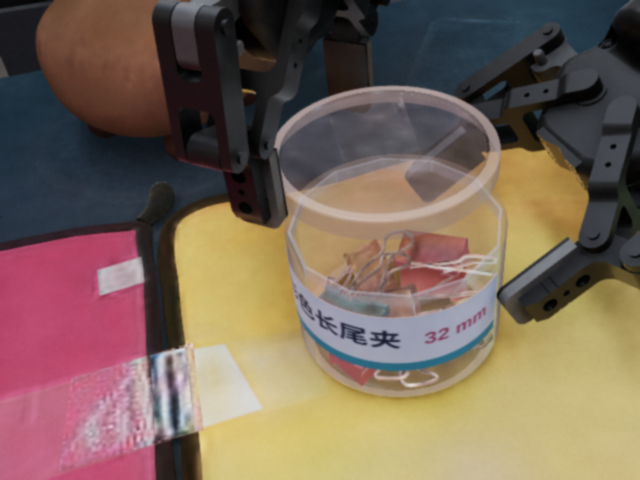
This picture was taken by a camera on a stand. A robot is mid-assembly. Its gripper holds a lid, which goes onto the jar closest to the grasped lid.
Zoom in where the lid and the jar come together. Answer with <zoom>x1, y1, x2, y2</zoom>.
<zoom>200, 0, 580, 380</zoom>
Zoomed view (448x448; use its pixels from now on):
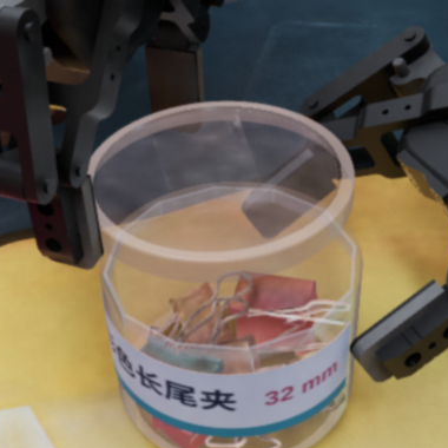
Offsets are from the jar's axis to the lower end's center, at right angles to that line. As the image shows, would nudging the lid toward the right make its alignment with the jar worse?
No
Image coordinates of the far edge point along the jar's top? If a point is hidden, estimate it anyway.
(225, 186)
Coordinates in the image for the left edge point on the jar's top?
(105, 266)
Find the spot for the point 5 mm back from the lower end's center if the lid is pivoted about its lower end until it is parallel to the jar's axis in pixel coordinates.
(215, 182)
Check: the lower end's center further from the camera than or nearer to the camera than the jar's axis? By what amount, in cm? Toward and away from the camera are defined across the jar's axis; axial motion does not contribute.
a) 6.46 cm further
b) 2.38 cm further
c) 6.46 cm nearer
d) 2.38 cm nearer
b
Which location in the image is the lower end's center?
(216, 193)
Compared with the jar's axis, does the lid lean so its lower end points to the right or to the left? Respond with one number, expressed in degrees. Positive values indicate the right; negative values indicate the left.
-0.2
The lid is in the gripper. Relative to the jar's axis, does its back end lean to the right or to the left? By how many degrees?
0.2° right
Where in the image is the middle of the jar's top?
(229, 259)
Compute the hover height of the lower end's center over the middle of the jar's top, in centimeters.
1.27
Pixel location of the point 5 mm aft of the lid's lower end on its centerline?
(215, 182)
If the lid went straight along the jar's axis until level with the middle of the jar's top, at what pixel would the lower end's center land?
(217, 220)
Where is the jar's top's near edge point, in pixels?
(234, 350)
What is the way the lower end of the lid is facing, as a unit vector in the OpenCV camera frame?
[0.09, 0.74, 0.67]
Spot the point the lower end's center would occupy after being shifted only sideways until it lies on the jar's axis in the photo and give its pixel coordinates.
(227, 232)
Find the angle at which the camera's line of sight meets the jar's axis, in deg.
49.6
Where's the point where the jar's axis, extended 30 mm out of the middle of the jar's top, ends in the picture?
(226, 192)
